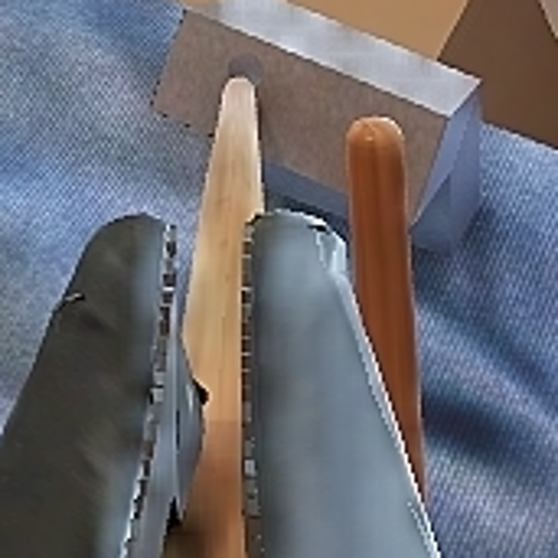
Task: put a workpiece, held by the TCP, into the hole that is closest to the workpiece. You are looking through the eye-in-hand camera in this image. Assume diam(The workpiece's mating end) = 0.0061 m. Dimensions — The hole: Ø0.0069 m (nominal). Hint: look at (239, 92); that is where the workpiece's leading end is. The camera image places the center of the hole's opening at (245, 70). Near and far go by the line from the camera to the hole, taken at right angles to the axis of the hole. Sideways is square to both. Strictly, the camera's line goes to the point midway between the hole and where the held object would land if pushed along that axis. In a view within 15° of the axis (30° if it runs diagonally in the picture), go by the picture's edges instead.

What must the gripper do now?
Swing the workpiece's rear end 6° up in the image and 12° away from the camera, pivoting on its leading end. Move the workpiece 3.1 mm up in the image and 1.9 mm towards the camera. Then guide it straight in.

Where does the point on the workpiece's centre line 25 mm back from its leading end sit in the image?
(238, 110)

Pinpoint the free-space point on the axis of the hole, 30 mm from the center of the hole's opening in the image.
(204, 88)

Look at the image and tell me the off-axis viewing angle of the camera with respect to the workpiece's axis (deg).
7

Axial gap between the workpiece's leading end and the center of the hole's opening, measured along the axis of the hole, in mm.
Hard to tell from nearly end-on: probably 0 to 14 mm. A look from the side would settle it.

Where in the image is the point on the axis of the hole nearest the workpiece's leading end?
(241, 72)

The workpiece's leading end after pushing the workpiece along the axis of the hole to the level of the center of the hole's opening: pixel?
(243, 90)

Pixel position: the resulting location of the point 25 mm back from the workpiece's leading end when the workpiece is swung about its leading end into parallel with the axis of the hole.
(204, 109)
